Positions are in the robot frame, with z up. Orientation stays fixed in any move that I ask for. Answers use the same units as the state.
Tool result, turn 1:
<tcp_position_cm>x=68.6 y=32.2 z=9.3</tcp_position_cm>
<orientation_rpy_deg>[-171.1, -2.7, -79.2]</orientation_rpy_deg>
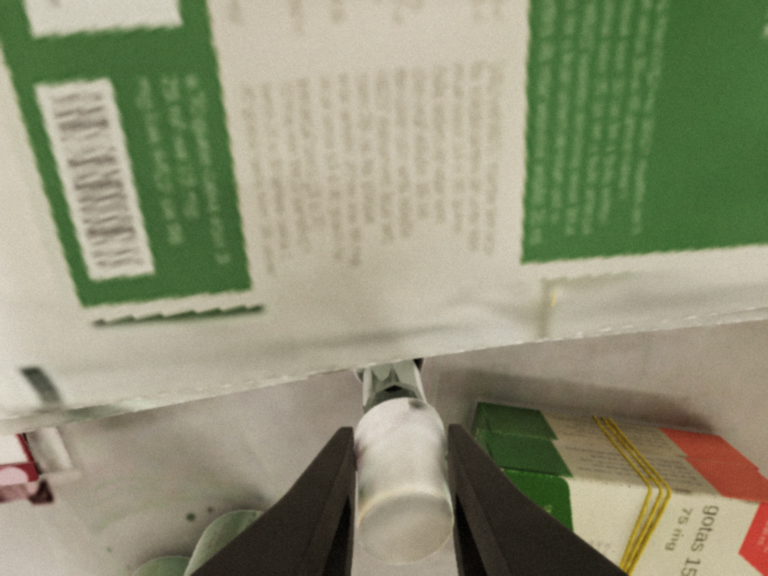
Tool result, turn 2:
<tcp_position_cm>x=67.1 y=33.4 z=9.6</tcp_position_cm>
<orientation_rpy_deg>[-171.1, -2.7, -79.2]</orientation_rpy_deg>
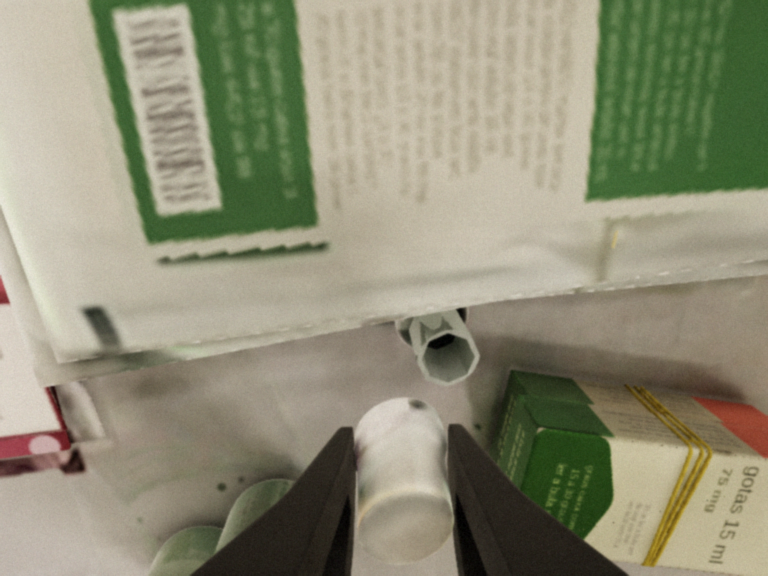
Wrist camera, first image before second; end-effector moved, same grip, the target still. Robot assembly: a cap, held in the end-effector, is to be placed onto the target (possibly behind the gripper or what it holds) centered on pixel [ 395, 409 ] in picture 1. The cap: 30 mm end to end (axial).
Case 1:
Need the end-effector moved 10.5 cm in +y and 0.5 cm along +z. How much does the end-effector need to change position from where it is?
x=0.0 y=10.5 z=0.5
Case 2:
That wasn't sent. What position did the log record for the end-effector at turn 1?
x=68.6 y=32.2 z=9.3
